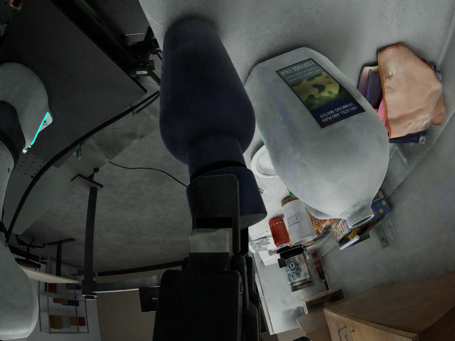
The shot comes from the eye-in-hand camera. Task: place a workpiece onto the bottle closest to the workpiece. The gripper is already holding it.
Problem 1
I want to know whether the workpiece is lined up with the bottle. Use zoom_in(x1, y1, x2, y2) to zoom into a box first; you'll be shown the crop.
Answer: zoom_in(160, 130, 260, 230)
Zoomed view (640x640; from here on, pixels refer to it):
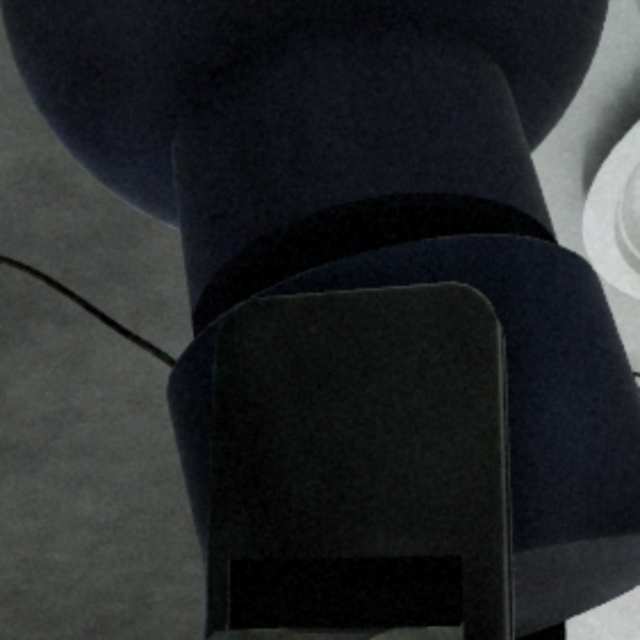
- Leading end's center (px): [384, 343]
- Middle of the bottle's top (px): [380, 308]
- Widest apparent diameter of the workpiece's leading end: 446 px
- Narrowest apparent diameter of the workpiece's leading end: 172 px
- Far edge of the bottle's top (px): [399, 394]
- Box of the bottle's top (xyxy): [192, 192, 564, 401]
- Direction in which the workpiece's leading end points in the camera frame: [-0.27, -0.87, 0.42]

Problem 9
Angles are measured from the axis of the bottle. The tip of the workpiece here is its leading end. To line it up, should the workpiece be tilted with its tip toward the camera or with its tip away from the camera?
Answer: Tilt it 8° with its tip away from the camera.

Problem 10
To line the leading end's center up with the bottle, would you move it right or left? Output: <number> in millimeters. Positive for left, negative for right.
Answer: -0.4

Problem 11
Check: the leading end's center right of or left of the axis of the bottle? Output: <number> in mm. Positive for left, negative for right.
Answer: 0.4

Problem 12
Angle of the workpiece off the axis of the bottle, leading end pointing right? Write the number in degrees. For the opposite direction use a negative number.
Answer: -3

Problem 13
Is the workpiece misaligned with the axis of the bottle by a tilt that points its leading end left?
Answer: Yes
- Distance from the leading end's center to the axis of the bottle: 0.5 mm
